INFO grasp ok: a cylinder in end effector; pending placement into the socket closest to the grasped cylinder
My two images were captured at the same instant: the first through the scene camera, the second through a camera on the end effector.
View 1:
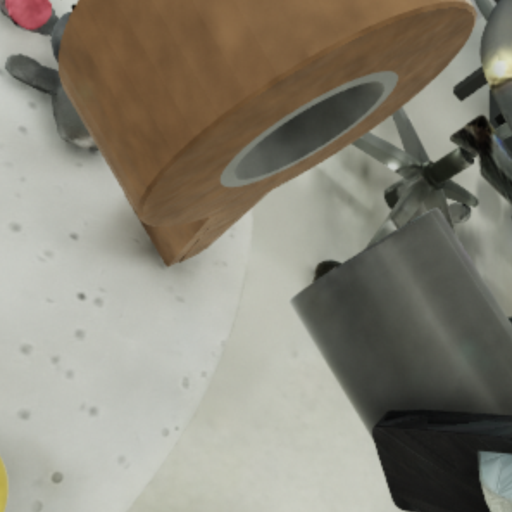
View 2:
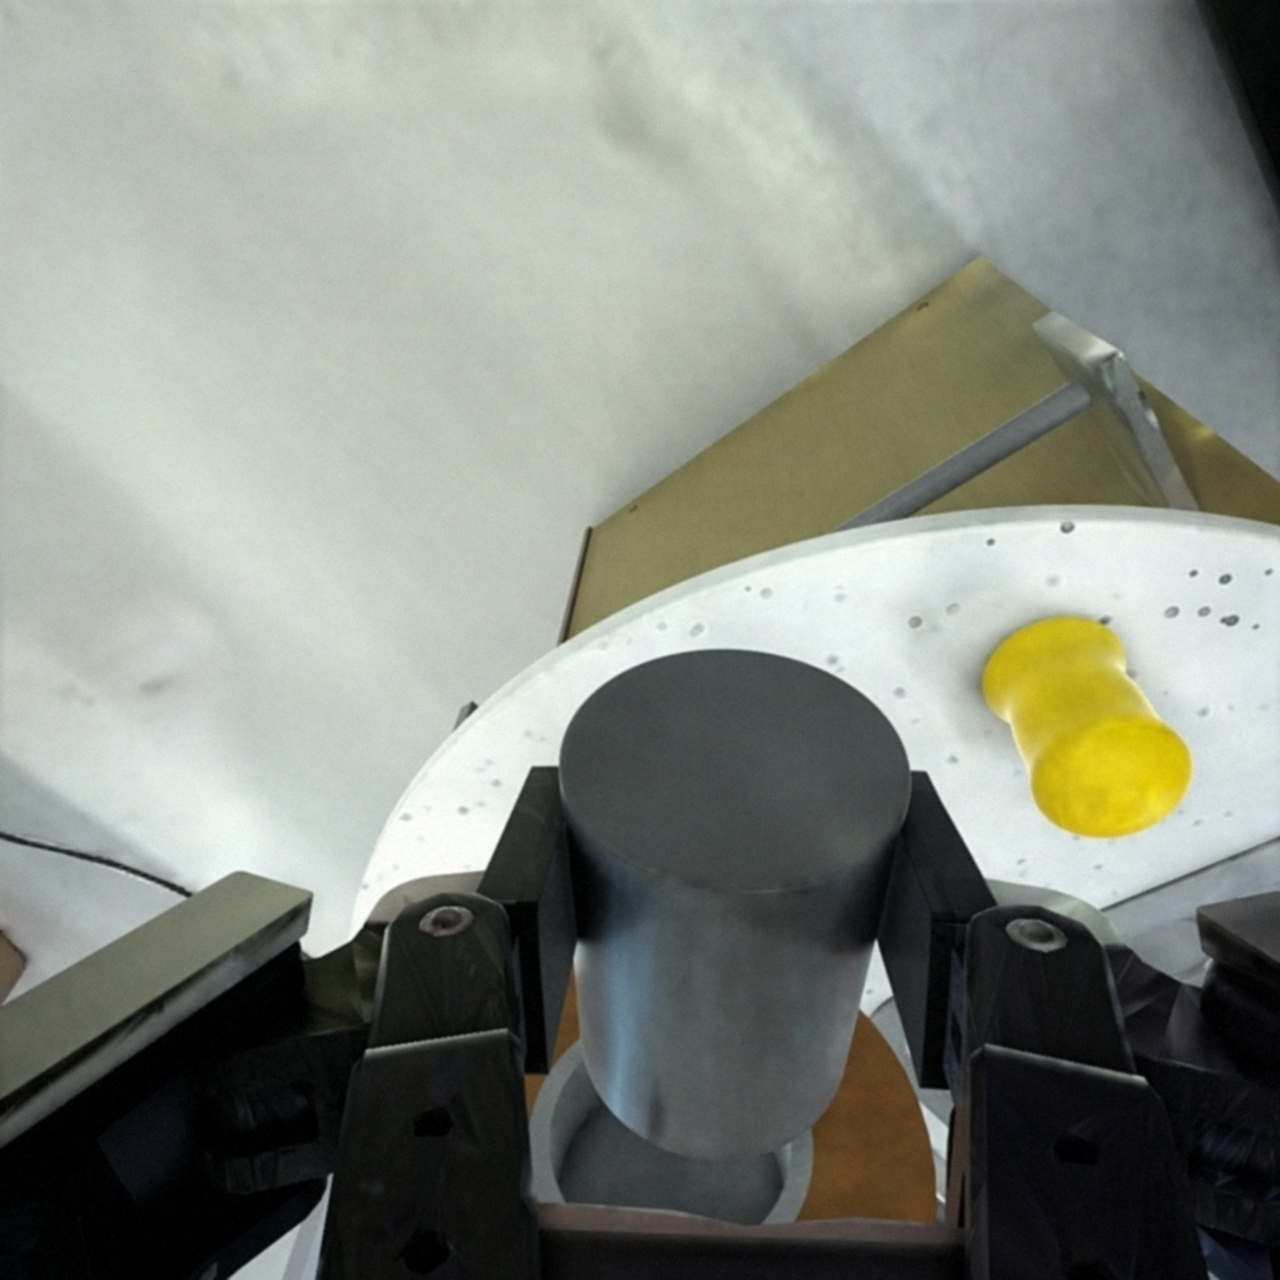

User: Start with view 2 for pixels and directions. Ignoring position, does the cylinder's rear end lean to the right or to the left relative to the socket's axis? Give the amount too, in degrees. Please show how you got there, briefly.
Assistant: Leading end at (712, 1025)
50 mm back along its center line: (726, 813)
If it were straight, that would be at (719, 799)
The difference has a component of 7.1 px to the right
At about 7.52 px/mm, that's 7.1 / 7.52 = 0.9 mm
Its rear end leans asin(0.9 / 50) = 1° that way, so its leading end points to the left
Answer: Right, 1°

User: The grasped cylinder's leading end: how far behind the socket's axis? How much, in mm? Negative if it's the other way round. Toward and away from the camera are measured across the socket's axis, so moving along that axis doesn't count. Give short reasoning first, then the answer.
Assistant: View 2: leading end at (712, 1025), socket at (669, 1130)
View 1: leading end at (362, 254), socket at (309, 134)
Let g be the gap along the axis, d the offset away from view 2's camera, and s the offset to the right in view 2
s ≈ 7.2 mm
In view 2 it looks 15.4 mm out along the axis: 0.48 g + 0.88 d - 0.03 s = 15.4
In view 1 it looks 31.4 mm out along the axis: 0.98 g + 0.13 d - 0.18 s = 31.4
Solving: g = 33.4 mm, d = -0.5 mm
Answer: -0.5

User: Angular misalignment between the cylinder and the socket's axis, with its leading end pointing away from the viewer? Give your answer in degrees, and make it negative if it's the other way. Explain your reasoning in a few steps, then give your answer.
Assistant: If it were straight, the cylinder would be seen about 34° from end-on
It's seen about 31° from end-on
Its rear end leans 34 - 31 = 3° toward the viewer, so its leading end points away from the viewer
Answer: 3
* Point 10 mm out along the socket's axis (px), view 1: (328, 167)
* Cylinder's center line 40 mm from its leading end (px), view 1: (447, 392)
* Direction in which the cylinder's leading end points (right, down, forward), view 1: [-0.53, -0.85, 0.03]
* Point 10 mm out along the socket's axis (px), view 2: (669, 1100)
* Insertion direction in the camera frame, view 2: [0.02, 0.84, 0.55]
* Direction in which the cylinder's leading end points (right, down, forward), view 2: [0.01, 0.81, 0.59]
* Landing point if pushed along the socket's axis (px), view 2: (708, 1136)
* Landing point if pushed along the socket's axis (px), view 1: (294, 136)
